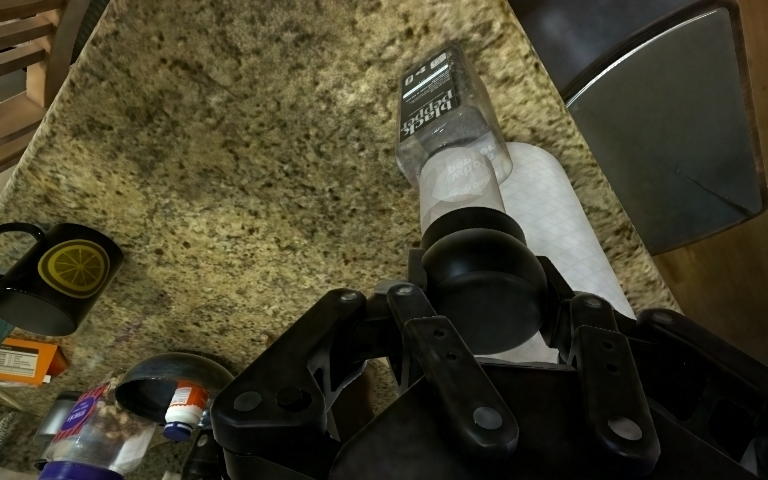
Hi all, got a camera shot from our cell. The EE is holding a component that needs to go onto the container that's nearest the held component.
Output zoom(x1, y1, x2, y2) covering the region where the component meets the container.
zoom(320, 120, 560, 360)
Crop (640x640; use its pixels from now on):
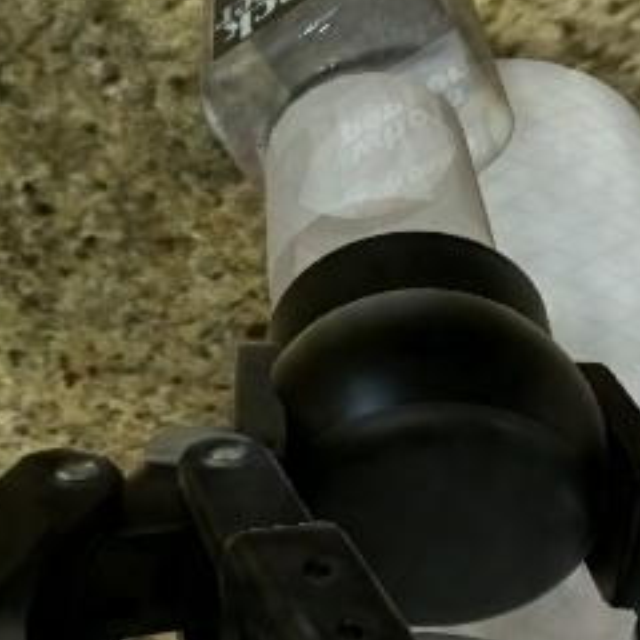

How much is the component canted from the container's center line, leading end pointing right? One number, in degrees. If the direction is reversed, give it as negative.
+1

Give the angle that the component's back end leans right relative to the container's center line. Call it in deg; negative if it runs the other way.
-1

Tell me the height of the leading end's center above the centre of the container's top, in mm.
14.7

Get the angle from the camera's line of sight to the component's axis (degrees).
39

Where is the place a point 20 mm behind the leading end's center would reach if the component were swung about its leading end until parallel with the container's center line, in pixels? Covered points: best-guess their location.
(418, 434)

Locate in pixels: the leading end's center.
(404, 345)

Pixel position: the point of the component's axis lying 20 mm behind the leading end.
(415, 425)

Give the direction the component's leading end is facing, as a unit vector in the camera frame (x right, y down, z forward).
[0.09, -0.61, 0.79]

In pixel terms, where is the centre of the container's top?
(383, 288)

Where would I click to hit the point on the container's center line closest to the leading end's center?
(391, 345)

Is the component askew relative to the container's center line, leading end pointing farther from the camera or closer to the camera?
farther

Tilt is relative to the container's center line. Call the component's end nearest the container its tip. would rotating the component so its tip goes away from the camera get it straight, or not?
no

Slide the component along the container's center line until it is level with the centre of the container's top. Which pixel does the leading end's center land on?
(395, 288)
